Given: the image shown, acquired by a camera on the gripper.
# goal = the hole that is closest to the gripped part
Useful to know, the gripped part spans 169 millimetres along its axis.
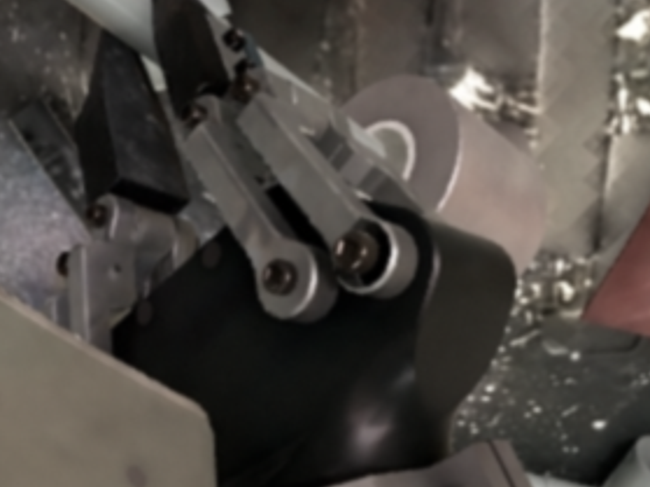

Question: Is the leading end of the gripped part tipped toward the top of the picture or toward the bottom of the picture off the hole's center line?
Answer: down

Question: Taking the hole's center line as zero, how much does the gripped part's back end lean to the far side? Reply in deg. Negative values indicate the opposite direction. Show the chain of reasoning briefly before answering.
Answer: If it were straight, the gripped part would be seen about 49° from end-on
It's seen about 58° from end-on
Its back end leans 58 - 49 = 9° to the far side, so its leading end points to the near side
Answer: 9

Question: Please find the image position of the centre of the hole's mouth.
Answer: (373,166)

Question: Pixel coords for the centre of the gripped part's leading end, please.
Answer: (359,169)

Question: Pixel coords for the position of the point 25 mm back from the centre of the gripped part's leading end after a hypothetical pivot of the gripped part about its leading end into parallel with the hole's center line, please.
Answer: (304,135)

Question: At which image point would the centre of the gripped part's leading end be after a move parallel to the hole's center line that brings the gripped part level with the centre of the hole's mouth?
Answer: (367,174)

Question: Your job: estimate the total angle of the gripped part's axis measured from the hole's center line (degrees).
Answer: 10

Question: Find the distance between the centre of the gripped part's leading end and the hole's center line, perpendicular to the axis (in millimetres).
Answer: 3.0
